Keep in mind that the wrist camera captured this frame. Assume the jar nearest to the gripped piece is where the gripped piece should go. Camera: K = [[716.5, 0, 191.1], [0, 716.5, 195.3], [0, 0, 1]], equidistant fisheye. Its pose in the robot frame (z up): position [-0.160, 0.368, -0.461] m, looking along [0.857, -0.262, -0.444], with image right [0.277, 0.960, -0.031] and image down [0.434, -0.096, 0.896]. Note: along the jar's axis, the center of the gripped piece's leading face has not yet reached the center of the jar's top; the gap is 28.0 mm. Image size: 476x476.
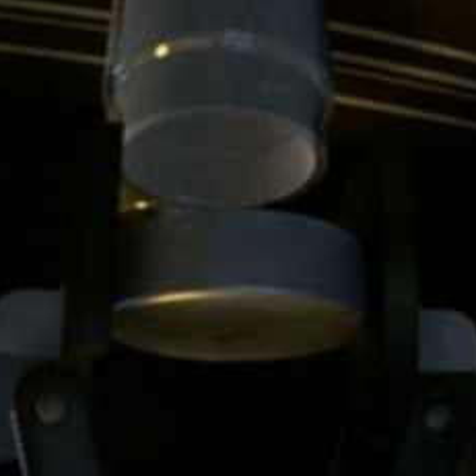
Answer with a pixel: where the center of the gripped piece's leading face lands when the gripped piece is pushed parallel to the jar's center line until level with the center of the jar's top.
x=235, y=121
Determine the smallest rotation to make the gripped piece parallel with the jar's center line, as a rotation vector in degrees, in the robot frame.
[0, -1, 0]
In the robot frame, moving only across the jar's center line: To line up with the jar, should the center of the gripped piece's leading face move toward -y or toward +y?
-y
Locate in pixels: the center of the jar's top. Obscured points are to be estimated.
x=218, y=112
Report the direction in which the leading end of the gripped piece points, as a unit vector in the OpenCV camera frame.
[0.03, -0.91, 0.42]
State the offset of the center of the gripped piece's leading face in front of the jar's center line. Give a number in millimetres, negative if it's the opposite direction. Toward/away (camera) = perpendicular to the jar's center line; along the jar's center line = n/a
-3
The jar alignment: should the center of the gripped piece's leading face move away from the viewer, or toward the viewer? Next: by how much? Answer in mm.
toward, 3 mm
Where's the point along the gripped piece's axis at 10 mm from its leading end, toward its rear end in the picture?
x=234, y=316
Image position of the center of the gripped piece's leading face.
x=234, y=260
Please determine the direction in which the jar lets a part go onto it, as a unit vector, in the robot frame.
[0.00, 0.00, -1.00]
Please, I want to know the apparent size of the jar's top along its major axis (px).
227 px
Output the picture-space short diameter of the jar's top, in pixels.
124 px
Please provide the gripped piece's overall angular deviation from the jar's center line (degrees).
1 degree
